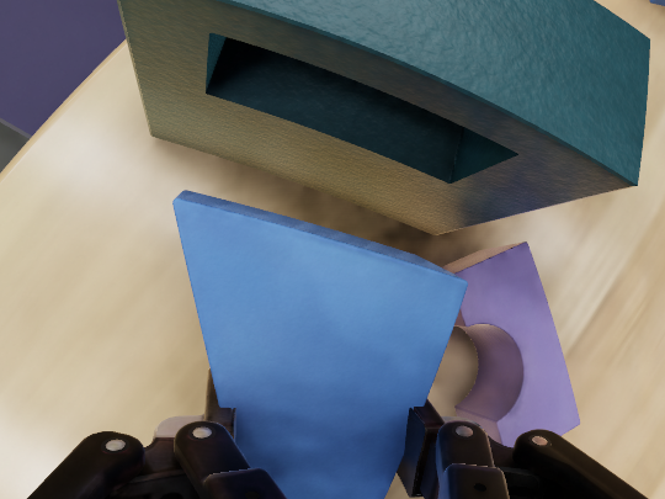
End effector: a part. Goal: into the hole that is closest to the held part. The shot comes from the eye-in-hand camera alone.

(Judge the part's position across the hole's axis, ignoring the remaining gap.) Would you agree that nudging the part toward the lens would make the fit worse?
No
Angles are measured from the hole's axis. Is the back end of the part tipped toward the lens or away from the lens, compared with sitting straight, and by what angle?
Away from the lens, 14°
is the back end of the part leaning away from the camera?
yes
